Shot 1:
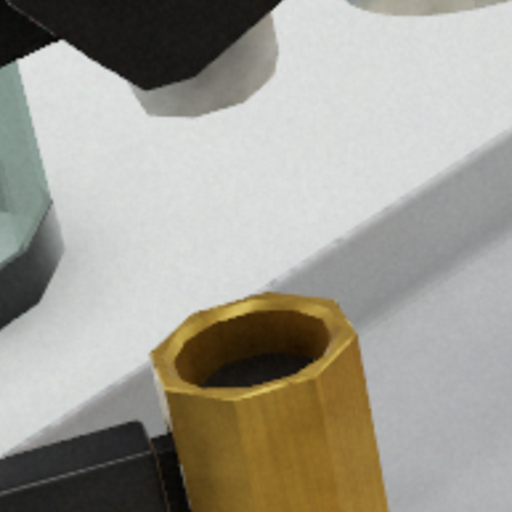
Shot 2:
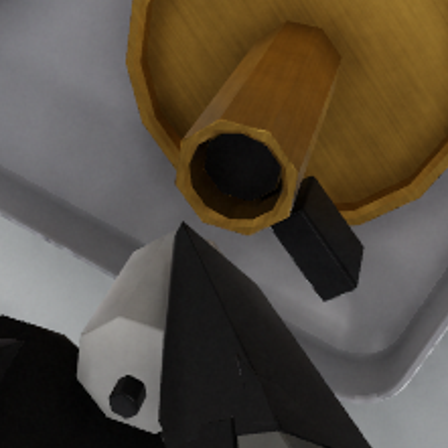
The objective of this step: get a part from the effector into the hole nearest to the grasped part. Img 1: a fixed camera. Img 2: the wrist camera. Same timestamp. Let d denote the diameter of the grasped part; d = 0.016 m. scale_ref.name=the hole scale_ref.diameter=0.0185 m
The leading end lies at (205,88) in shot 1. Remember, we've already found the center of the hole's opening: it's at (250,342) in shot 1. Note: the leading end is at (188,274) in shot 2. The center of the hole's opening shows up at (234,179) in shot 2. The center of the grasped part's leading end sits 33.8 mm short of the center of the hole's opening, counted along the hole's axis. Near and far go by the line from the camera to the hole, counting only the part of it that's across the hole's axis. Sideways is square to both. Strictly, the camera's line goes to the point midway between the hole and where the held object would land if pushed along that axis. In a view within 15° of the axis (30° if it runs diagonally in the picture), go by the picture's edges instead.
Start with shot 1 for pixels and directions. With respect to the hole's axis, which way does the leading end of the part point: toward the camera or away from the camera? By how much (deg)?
1° away
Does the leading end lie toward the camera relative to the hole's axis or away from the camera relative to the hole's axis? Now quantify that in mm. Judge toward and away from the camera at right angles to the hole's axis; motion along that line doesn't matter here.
2 mm toward
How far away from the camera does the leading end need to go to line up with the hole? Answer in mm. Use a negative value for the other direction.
2
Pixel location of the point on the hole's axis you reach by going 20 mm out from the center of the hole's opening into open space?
(220,192)
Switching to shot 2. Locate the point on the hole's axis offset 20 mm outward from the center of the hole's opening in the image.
(204,234)
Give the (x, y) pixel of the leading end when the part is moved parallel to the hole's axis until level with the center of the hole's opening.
(242,172)
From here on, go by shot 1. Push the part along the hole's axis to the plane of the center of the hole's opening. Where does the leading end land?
(258,349)
